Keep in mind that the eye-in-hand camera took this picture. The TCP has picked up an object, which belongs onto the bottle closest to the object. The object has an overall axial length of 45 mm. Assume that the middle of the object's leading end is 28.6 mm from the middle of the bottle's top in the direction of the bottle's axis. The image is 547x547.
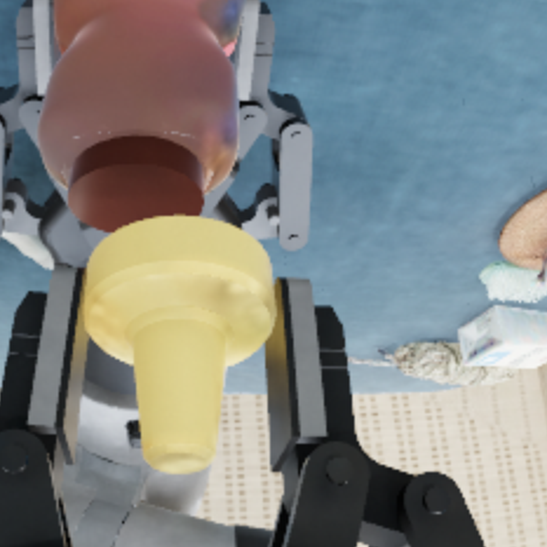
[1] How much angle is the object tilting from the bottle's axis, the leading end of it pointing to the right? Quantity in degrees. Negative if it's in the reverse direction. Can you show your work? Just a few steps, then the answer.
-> Leading end at (179, 275)
30 mm back along its center line: (178, 396)
If it were straight, that would be at (179, 405)
The difference has a component of 2.7 px to the left
At about 4.9 px/mm, that's 2.7 / 4.9 = 0.6 mm
Its rear end leans asin(0.6 / 30) = 1° that way, so its leading end points to the right
So: 1
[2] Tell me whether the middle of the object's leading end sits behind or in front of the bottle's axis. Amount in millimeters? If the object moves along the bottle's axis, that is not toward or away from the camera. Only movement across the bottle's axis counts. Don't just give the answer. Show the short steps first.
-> Leading end at (179, 275), bottle at (135, 203)
Gap along the axis ≈ 28.6 mm
Pushed straight on, it lands at (180, 171)
Its miss has a component of 33.4 px toward the viewer
Scale that way ≈ 2.16 px/mm
Offset = 33.4 / 2.16 = 15.5 mm
So: in front, 15.5 mm
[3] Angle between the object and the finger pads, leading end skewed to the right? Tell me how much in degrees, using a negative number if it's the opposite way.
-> -1
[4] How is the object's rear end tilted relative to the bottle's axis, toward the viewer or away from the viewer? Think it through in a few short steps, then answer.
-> If it were straight, the object would be seen about 64° from end-on
It's seen about 54° from end-on
Its rear end leans 64 - 54 = 10° toward the viewer, so its leading end points away from the viewer
So: toward
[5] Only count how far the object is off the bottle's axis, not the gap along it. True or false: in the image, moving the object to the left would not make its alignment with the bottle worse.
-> True
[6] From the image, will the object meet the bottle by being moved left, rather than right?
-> Yes
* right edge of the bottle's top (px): (204, 205)
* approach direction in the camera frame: [-0.01, -0.88, 0.48]
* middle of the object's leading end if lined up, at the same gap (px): (132, 302)
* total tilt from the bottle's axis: 10 deg
